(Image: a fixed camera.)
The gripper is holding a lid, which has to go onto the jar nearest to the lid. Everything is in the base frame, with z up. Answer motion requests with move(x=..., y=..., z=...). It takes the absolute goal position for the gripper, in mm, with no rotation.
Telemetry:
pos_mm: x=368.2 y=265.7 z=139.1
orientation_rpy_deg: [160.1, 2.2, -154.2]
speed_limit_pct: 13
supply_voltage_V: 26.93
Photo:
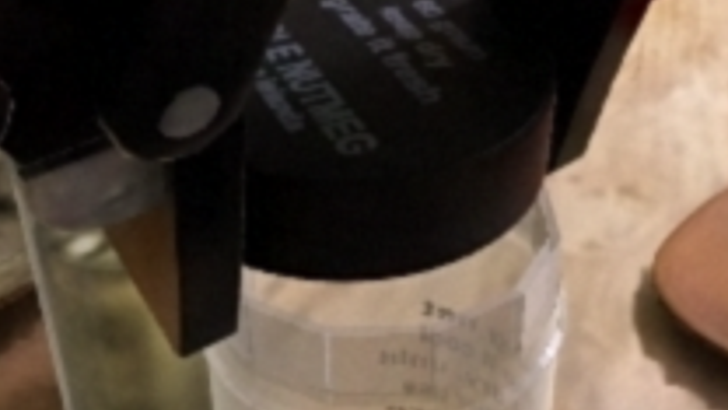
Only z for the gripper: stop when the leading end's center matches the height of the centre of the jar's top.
move(x=368.2, y=265.7, z=133.4)
